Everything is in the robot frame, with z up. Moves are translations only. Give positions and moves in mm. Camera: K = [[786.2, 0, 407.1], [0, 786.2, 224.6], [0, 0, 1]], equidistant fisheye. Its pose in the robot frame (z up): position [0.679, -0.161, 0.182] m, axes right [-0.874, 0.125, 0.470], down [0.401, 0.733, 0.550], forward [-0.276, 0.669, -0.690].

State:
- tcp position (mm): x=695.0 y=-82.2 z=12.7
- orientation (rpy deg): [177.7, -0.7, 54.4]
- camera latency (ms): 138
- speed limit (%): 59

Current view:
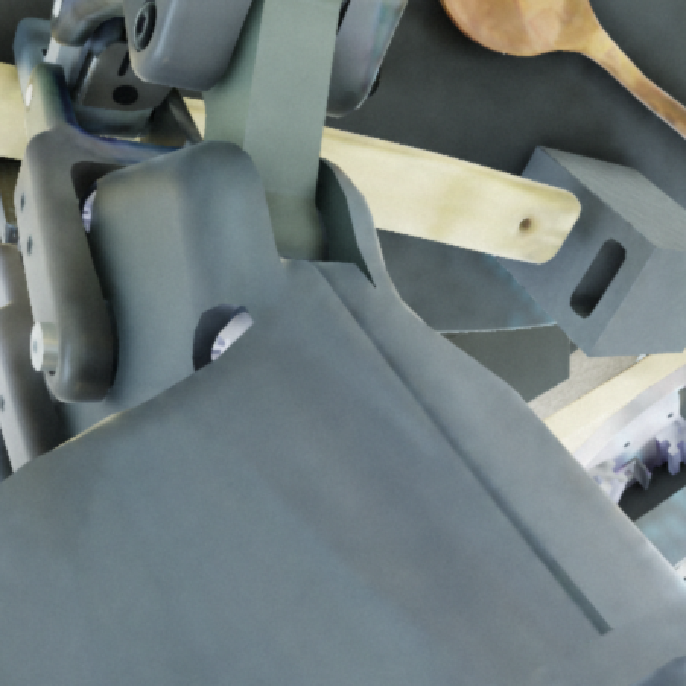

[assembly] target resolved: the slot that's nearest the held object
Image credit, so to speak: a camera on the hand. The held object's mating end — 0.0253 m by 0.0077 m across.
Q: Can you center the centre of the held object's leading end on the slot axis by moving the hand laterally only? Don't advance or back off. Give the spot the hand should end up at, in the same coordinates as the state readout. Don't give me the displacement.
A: x=701.1 y=-73.5 z=22.4
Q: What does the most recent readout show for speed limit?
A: 59%
